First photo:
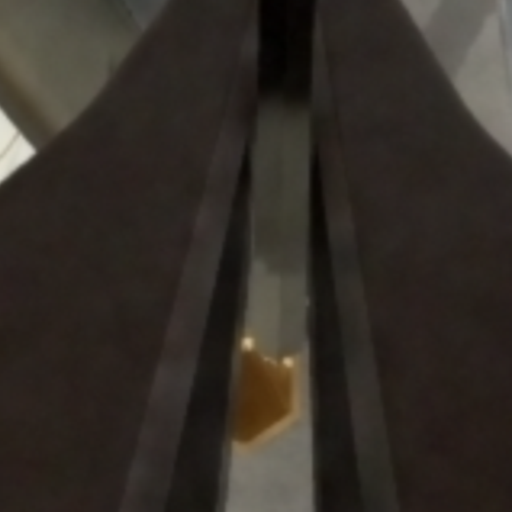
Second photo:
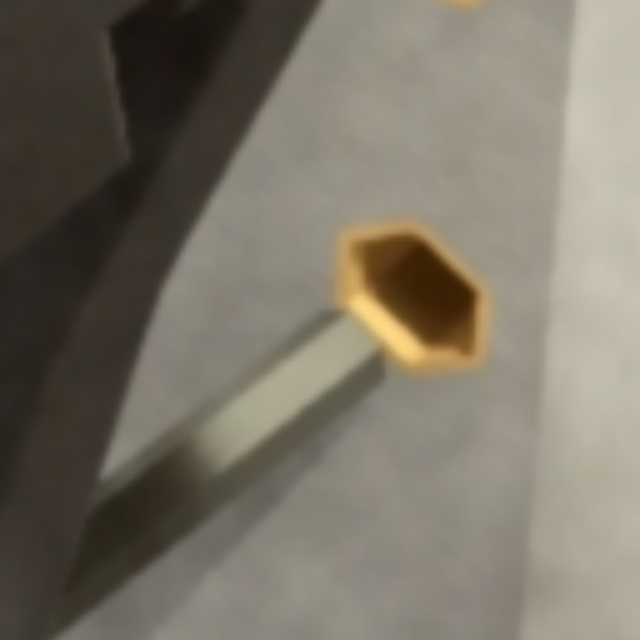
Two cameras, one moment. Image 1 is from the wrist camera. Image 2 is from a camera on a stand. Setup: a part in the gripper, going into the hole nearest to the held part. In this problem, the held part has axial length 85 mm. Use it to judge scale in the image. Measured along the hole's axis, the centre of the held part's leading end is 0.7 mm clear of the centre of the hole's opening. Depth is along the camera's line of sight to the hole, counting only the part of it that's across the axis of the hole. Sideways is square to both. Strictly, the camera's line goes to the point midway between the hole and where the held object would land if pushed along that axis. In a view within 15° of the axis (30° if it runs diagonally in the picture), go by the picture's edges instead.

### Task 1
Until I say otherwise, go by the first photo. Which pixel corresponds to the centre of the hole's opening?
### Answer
(245, 389)

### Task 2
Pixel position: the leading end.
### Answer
(278, 335)

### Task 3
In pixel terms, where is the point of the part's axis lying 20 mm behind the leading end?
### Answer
(285, 184)

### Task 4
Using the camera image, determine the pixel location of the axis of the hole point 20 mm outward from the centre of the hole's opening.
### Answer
(194, 289)

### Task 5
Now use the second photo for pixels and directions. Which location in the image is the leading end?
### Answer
(354, 344)

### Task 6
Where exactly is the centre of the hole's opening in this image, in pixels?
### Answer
(412, 298)

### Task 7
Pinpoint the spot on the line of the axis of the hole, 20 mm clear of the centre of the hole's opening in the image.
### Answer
(214, 469)

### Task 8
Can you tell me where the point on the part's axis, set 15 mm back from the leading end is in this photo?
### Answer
(164, 488)

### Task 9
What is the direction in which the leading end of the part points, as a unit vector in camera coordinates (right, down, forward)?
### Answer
[0.75, -0.55, 0.38]

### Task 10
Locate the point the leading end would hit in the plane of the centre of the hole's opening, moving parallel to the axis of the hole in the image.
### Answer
(361, 338)

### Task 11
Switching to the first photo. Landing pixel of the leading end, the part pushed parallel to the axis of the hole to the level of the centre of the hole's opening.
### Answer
(280, 338)

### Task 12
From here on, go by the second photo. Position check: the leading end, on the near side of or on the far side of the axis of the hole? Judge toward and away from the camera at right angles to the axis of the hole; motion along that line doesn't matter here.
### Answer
Far side

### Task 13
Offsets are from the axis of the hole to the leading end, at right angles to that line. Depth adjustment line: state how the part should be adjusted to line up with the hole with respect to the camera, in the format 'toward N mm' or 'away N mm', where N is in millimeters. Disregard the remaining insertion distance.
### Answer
toward 5 mm

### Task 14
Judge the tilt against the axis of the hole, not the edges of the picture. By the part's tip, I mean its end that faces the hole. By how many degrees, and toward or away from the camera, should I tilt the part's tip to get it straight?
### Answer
16.7 degrees, away from the camera.
